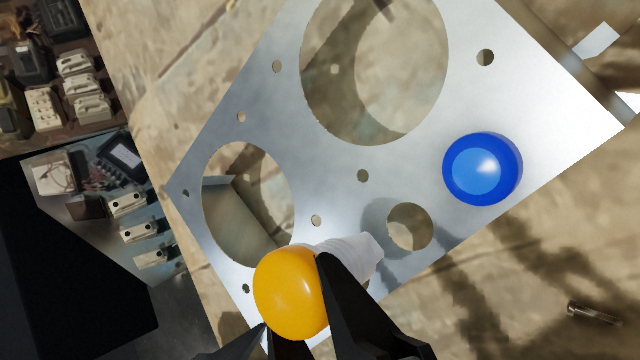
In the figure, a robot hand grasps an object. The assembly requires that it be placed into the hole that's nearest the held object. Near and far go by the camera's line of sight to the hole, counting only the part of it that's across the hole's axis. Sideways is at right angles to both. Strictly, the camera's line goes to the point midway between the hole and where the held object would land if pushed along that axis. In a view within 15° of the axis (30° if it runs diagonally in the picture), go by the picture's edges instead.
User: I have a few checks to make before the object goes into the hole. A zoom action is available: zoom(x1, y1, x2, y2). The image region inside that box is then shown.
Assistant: zoom(270, 120, 510, 360)
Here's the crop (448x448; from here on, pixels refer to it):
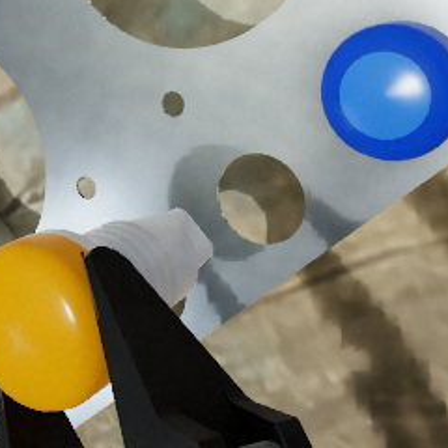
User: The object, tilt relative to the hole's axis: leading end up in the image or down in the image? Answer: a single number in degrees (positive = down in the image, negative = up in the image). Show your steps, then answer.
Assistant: Leading end at (180, 245)
50 mm back along its center line: (19, 335)
If it were straight, that would be at (23, 340)
The difference has a component of 6.9 px up in the image
At about 6.69 px/mm, that's 6.9 / 6.69 = 1.0 mm
Its back end leans asin(1.0 / 50) = 1° that way, so its leading end points down in the image
Final answer: +1
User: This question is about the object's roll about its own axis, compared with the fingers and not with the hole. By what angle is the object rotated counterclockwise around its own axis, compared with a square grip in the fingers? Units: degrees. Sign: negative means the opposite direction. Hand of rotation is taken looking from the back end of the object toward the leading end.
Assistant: -1
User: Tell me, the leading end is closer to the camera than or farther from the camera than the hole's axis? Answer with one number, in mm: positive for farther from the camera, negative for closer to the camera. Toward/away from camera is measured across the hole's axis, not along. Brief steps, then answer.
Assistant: Leading end at (180, 245), hole at (259, 199)
Gap along the axis ≈ 30.3 mm
Pushed straight in, it lands at (242, 208)
Its miss has a component of 19.1 px farther from the camera
Scale that way ≈ 3.83 px/mm
Offset = 19.1 / 3.83 = 5.0 mm
Final answer: +5.0
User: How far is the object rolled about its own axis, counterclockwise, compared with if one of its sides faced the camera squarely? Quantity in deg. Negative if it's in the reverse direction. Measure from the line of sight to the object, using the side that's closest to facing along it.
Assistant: +11
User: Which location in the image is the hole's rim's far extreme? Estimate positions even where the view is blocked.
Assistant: (224, 220)
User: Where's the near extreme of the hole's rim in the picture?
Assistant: (297, 176)
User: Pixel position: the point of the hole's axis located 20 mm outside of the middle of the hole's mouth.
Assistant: (221, 222)
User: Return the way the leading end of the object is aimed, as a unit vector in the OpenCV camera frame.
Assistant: [0.58, -0.14, 0.80]
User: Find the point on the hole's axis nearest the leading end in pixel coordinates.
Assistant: (199, 236)
